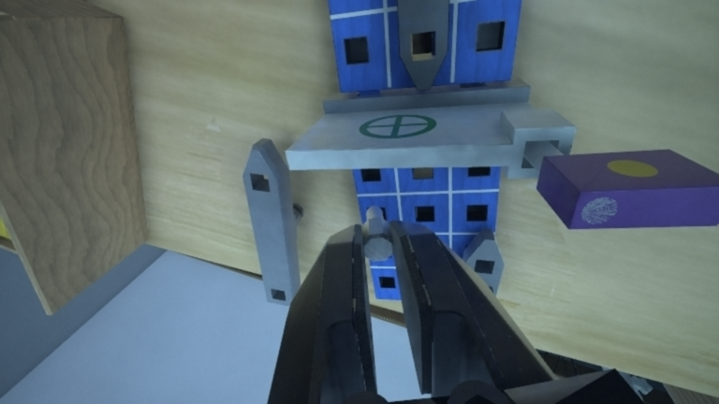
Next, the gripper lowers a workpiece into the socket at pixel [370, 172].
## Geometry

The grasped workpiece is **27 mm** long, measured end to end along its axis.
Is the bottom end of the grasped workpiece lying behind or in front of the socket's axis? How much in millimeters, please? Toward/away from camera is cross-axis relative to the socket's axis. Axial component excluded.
behind, 7.9 mm
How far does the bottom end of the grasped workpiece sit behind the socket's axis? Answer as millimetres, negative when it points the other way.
7.9
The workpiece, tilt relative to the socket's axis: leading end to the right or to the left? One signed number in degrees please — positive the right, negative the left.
-10
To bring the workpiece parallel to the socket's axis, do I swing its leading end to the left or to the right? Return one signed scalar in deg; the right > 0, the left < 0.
10
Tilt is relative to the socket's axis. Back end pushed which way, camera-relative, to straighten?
Away from the camera.
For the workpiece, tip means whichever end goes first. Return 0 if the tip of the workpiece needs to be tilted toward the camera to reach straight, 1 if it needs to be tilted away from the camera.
0
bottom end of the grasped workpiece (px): (374, 209)
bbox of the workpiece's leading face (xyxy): [367, 204, 380, 215]
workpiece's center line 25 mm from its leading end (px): (377, 246)
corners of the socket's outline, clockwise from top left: (360, 165), (378, 163), (380, 180), (363, 181)
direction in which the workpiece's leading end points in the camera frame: [-0.01, -0.46, 0.89]
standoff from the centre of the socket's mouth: 14.6 mm
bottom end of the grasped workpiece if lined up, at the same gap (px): (364, 189)
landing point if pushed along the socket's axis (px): (379, 192)
